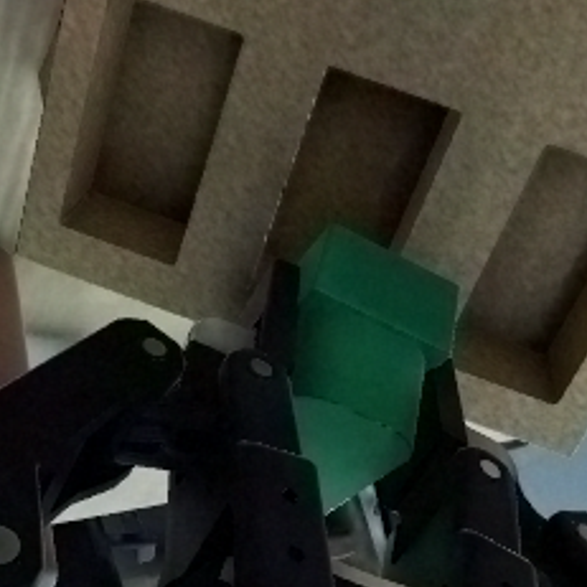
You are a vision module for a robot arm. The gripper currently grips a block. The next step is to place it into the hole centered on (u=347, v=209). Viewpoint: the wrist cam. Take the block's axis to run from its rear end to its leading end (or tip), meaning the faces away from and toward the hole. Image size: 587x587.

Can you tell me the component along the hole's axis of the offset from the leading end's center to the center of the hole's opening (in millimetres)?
14.2
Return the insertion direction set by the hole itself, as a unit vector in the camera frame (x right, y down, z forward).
[0.17, -0.41, 0.89]
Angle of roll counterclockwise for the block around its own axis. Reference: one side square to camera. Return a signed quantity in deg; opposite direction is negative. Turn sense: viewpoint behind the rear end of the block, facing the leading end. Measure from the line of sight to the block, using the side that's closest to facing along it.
-19
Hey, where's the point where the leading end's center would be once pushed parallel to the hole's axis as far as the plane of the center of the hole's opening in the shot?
(336, 292)
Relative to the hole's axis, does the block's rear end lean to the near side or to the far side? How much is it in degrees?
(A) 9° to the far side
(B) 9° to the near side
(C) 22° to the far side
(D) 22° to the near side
C
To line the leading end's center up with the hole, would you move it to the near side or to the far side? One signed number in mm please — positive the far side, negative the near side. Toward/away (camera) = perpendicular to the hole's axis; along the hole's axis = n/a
-23.1
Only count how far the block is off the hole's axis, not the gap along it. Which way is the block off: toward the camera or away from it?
Away from the camera, 23.1 mm.
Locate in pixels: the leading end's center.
(330, 322)
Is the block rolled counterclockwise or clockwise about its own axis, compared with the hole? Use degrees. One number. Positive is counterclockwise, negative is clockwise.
-11
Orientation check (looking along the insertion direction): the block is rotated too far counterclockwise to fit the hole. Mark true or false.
False
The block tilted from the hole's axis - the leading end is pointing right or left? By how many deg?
2° right
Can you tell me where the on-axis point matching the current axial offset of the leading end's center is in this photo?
(341, 234)
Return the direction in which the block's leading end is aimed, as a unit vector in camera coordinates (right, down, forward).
[0.24, -0.71, 0.66]
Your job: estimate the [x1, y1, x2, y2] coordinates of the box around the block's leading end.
[222, 219, 462, 401]
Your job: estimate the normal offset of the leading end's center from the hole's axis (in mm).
23.2
